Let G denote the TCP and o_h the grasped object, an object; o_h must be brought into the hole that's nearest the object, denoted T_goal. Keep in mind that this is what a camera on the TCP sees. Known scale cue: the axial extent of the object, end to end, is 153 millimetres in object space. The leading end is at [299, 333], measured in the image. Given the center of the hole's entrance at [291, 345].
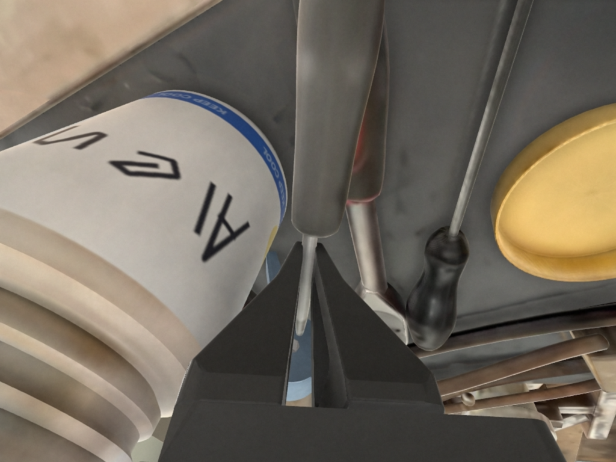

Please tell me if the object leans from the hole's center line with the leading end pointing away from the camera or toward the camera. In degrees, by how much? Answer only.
toward, 8.2°
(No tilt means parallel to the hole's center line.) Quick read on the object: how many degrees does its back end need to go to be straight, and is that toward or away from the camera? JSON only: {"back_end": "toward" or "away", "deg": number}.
{"back_end": "toward", "deg": 8.2}
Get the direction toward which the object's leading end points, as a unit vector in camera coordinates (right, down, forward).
[-0.09, 0.86, 0.50]
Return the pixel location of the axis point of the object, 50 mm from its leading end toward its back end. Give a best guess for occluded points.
[308, 256]
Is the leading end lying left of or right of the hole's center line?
right
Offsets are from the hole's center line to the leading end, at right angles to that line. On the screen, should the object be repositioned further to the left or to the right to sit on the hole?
It should be repositioned further to the left.
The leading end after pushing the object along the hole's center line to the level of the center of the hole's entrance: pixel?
[298, 343]
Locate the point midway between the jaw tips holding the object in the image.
[307, 251]
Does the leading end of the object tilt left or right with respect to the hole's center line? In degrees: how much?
left, 0.5°
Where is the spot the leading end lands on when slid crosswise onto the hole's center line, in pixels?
[292, 336]
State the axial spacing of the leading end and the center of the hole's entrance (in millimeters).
9 mm
